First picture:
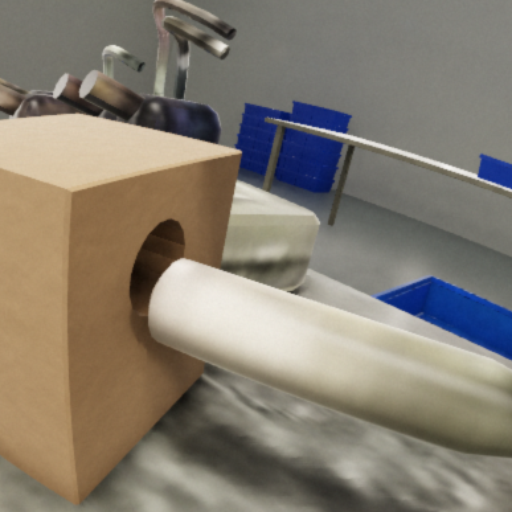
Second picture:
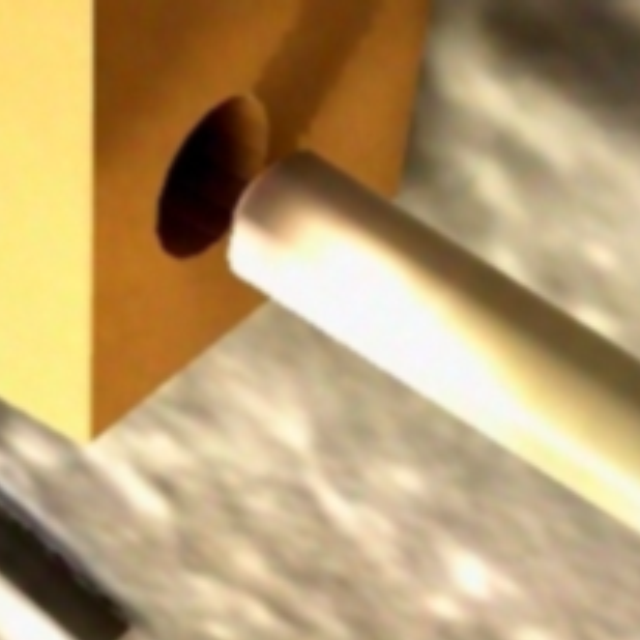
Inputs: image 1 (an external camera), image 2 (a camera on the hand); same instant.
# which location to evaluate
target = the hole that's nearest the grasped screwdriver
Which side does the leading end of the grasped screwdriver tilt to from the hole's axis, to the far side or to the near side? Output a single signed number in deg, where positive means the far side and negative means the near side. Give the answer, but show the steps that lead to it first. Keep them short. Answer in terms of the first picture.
If it were straight, the grasped screwdriver would be seen about 65° from end-on
It's seen about 61° from end-on
Its tail end leans 65 - 61 = 4° to the near side, so its leading end points to the far side
Final answer: +4

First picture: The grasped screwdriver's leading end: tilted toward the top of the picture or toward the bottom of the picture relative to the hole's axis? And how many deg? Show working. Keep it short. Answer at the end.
Leading end at (163, 296)
50 mm back along its center line: (475, 405)
If it were straight, that would be at (471, 406)
The difference has a component of 2.4 px toward the top of the picture
At about 7.02 px/mm, that's 2.4 / 7.02 = 0.3 mm
Its tail end leans asin(0.3 / 50) = 0° that way
Final answer: 0°

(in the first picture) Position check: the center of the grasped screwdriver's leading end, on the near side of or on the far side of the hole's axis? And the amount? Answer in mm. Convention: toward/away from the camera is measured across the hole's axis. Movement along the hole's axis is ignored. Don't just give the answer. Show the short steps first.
The first picture: leading end at (163, 296), hole at (159, 268)
The second picture: leading end at (259, 202), hole at (214, 178)
Let g be the gap along the axis, d the offset away from the first picture's camera, and s the offset downward in the first picture
s ≈ 4.0 mm
In the first picture it looks 2.2 mm out along the axis: 0.89 g + 0.45 d - 0.01 s = 2.2
In the second picture it looks 0.0 mm across the axis (down is positive): -0.97 d - 0.24 s = 0.0
Solving: g = 3.0 mm, d = -1.0 mm
Final answer: 1.0 mm to the near side

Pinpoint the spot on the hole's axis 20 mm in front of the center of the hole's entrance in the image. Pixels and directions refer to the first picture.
(270, 308)

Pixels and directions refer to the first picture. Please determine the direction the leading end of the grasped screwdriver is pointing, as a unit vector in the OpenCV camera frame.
[-0.92, -0.30, 0.24]

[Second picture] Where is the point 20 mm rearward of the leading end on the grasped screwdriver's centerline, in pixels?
(431, 312)

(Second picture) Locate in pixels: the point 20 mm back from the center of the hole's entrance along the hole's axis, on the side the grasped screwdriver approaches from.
(396, 279)

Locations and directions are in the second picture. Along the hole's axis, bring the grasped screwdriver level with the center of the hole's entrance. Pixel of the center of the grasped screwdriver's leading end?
(232, 188)

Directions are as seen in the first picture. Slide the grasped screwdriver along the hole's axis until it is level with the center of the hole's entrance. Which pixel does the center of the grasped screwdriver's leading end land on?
(147, 290)
